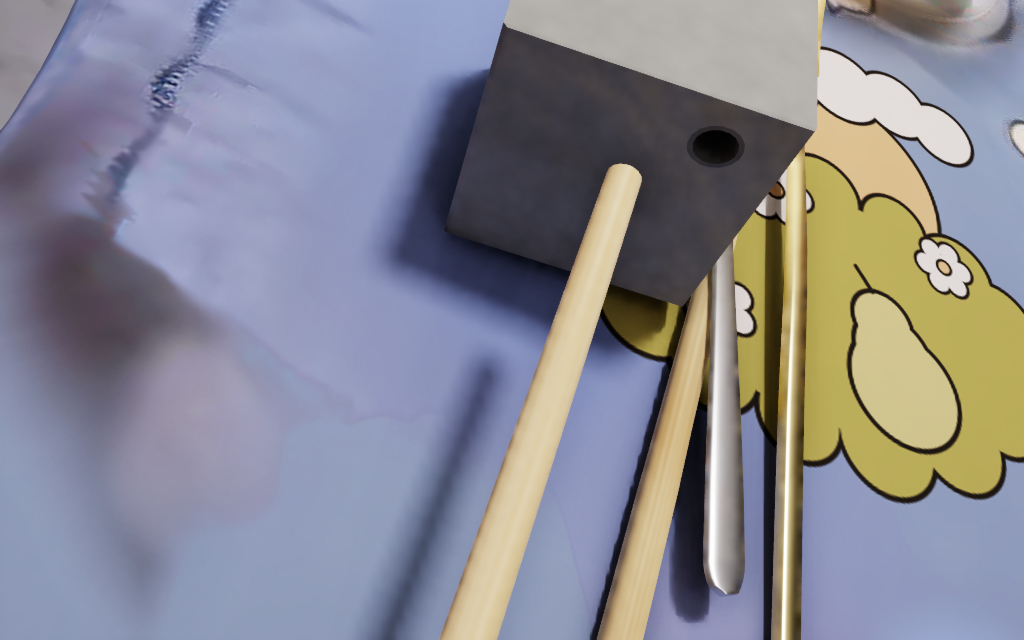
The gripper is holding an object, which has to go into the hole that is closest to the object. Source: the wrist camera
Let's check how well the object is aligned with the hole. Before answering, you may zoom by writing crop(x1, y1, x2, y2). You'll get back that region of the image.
crop(430, 40, 780, 390)
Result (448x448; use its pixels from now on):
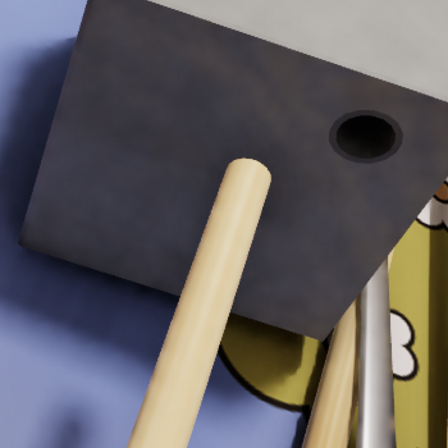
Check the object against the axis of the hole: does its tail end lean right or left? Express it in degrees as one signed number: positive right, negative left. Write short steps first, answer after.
Leading end at (250, 170)
30 mm back along its center line: (181, 373)
If it were straight, that would be at (213, 379)
The difference has a component of 32.0 px left
At about 9.69 px/mm, that's 32.0 / 9.69 = 3.3 mm
Its tail end leans asin(3.3 / 30) = 6° that way, so its leading end points right
Answer: -6
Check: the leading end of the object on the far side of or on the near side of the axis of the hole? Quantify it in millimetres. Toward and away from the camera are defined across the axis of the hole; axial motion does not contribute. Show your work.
Leading end at (250, 170), hole at (365, 137)
Gap along the axis ≈ 11.0 mm
Pushed straight in, it lands at (261, 106)
Its miss has a component of 20.0 px to the near side
Scale that way ≈ 6.08 px/mm
Offset = 20.0 / 6.08 = 3.3 mm
Answer: near side, 3.3 mm
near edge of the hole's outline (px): (369, 115)
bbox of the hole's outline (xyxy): [336, 115, 395, 158]
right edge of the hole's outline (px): (395, 140)
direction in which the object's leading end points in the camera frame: [0.31, -0.79, 0.53]
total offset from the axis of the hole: 13.5 mm
